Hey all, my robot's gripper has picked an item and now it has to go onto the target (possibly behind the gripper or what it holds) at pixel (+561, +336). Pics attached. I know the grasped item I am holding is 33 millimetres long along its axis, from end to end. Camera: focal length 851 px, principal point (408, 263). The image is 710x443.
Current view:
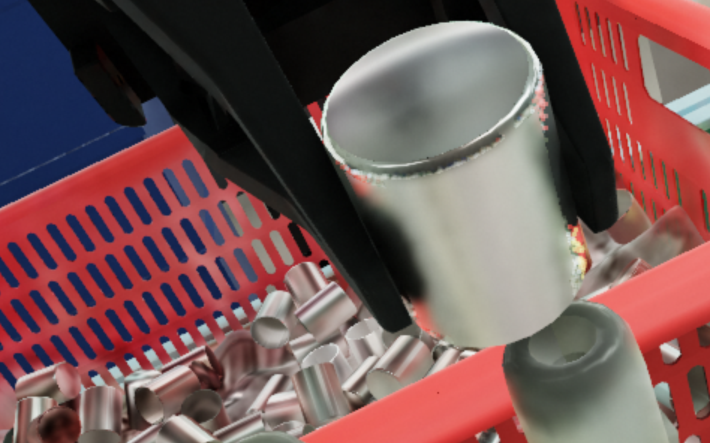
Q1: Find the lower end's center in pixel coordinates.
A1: (492, 269)

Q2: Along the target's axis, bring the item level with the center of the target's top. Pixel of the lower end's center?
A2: (524, 350)

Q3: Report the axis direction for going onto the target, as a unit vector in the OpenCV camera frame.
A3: [0.36, 0.77, 0.53]

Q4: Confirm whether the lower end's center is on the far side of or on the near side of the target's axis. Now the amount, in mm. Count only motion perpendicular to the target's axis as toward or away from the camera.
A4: 0.3 mm to the near side

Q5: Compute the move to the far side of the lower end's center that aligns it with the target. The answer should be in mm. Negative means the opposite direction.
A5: +0.3

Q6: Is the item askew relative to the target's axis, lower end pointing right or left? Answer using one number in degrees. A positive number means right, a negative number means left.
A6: -1

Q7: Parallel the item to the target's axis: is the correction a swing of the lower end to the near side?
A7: yes

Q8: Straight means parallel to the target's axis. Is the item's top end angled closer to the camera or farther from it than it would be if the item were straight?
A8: It's angled closer to the camera.

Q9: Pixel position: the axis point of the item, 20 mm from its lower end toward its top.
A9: (453, 166)

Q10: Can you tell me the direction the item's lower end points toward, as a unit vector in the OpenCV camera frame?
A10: [0.30, 0.63, 0.72]
